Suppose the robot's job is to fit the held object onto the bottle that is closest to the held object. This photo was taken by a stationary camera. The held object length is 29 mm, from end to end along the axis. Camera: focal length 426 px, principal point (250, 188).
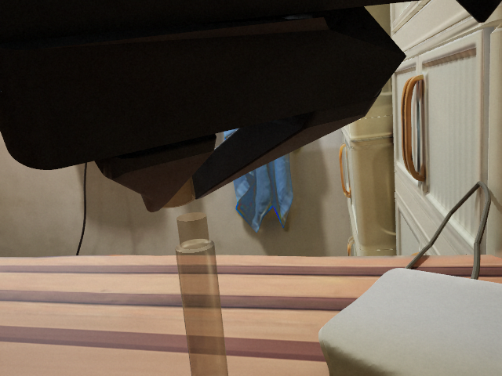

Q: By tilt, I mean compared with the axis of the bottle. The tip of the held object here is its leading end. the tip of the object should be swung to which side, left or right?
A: left
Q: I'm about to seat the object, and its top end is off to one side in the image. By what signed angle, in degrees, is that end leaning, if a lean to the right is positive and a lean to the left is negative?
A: -3°
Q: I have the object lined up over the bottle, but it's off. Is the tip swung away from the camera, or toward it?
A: Away from the camera.
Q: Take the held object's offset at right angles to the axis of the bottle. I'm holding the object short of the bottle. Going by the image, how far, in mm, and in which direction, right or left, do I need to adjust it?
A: 4.7 mm, right
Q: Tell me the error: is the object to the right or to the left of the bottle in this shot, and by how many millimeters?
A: To the left, 4.7 millimeters
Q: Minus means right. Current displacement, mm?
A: 4.7 mm
